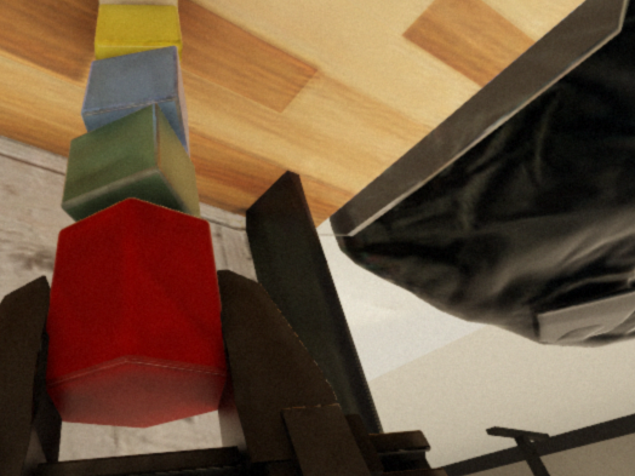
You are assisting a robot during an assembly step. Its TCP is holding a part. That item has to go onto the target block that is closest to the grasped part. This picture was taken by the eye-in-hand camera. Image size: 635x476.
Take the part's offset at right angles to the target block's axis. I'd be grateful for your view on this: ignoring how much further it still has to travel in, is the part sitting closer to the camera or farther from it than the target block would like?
farther
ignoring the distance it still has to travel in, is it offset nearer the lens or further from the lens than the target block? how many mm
further from the lens, 2.8 mm
